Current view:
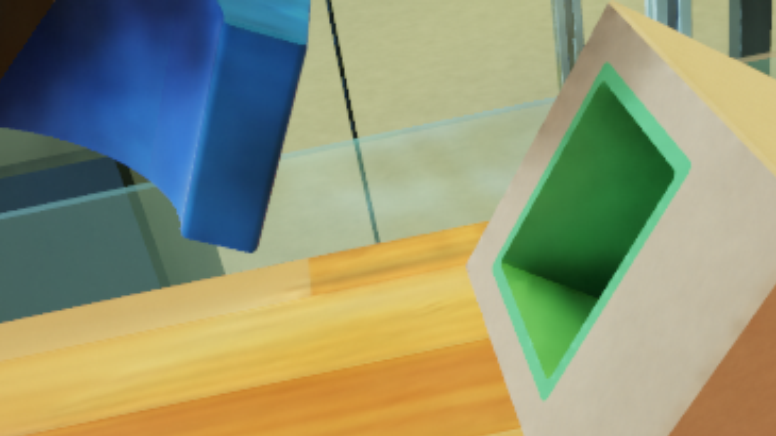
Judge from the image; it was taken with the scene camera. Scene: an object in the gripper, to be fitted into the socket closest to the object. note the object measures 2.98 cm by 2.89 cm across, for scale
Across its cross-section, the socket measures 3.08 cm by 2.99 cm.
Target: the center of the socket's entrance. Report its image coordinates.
(576, 224)
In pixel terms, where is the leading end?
(286, 108)
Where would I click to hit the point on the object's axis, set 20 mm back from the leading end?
(133, 68)
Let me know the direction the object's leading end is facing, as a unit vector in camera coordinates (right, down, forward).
[0.95, 0.20, 0.22]
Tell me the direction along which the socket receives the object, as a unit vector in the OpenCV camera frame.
[0.89, 0.28, 0.35]
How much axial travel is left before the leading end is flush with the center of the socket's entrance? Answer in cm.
3.7 cm
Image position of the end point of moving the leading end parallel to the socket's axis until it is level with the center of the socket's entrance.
(527, 204)
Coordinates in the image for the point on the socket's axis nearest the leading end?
(309, 118)
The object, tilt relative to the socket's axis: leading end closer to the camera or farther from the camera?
closer
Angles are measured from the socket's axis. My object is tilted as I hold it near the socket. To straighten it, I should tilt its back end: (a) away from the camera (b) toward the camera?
b
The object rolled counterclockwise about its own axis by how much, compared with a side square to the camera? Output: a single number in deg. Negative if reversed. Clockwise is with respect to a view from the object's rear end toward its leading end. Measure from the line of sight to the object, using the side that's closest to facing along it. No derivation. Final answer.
-23.1
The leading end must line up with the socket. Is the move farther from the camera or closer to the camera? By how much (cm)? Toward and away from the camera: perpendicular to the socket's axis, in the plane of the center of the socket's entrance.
1.8 cm closer
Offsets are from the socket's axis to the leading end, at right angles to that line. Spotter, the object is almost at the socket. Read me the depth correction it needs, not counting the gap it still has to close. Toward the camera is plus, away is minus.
+18 mm
